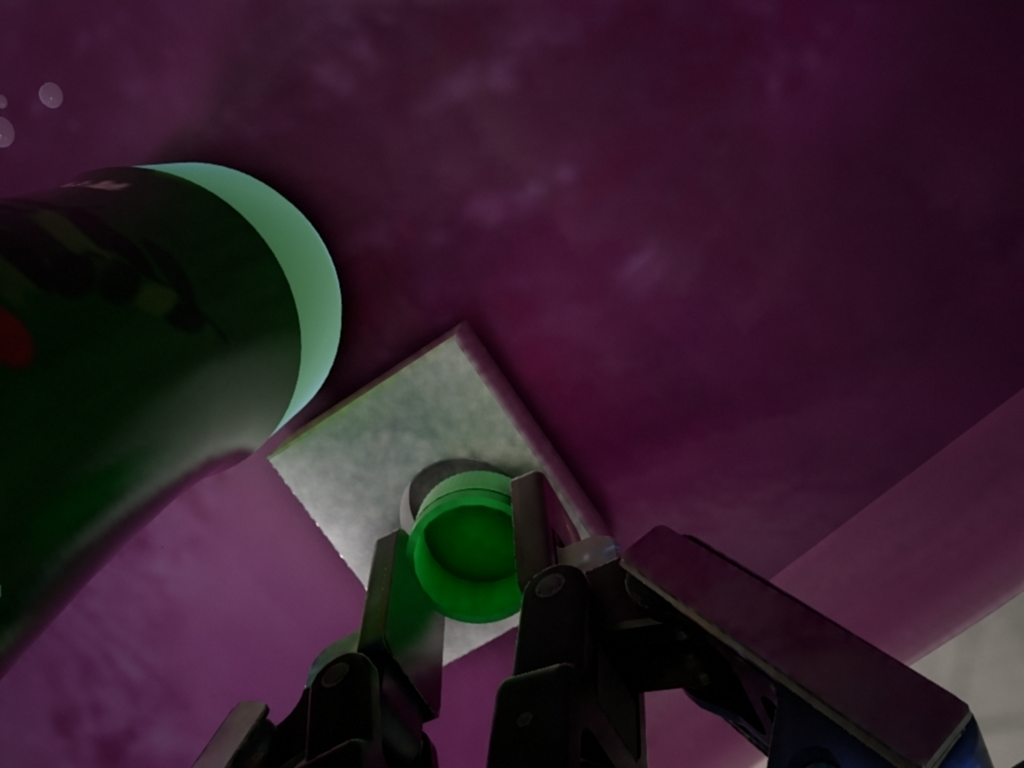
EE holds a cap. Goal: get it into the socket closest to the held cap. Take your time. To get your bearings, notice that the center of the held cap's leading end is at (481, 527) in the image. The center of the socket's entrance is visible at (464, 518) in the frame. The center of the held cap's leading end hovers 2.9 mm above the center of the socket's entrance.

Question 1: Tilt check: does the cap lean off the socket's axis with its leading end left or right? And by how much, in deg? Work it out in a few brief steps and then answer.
Leading end at (481, 527)
10 mm back along its center line: (478, 547)
If it were straight, that would be at (475, 546)
The difference has a component of 2.7 px right
At about 4.64 px/mm, that's 2.7 / 4.64 = 0.6 mm
Its rear end leans asin(0.6 / 10) = 3° that way, so its leading end points left
Final answer: Left, 3°

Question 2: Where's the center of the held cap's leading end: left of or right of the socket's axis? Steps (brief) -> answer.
Leading end at (481, 527), socket at (464, 518)
Gap along the axis ≈ 2.9 mm
Pushed straight in, it lands at (483, 521)
Its miss has a component of 19.3 px right
Scale that way ≈ 4.36 px/mm
Offset = 19.3 / 4.36 = 4.4 mm
Final answer: Right
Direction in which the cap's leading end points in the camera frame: [0.05, -0.29, 0.96]
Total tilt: 3°
